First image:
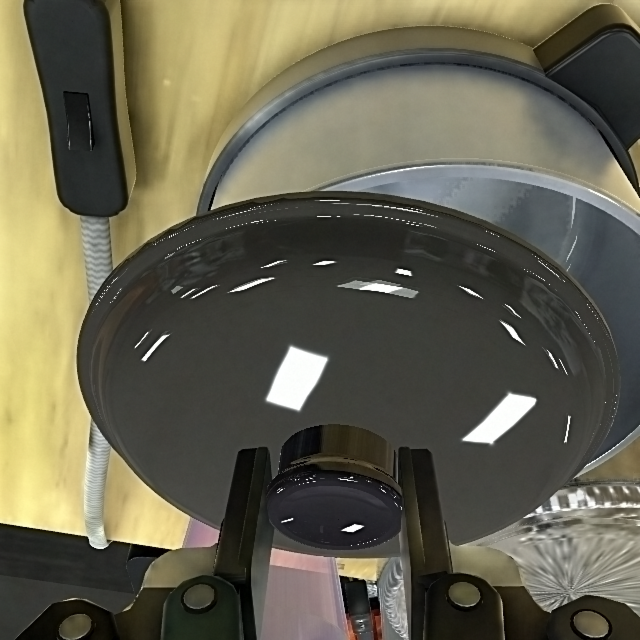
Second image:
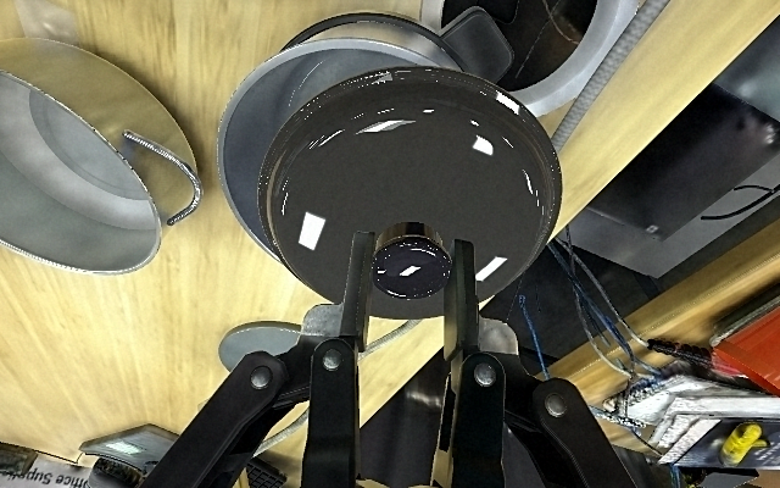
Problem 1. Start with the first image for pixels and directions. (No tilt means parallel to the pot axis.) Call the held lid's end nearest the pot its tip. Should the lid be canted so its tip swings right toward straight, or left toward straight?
Left

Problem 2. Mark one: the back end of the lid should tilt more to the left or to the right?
right

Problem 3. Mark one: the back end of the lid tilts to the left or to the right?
left

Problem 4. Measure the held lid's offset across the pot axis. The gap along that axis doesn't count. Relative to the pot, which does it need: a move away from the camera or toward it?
away

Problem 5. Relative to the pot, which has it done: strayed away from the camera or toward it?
toward

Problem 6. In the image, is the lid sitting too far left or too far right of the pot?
Left

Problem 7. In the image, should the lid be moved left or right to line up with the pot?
Right
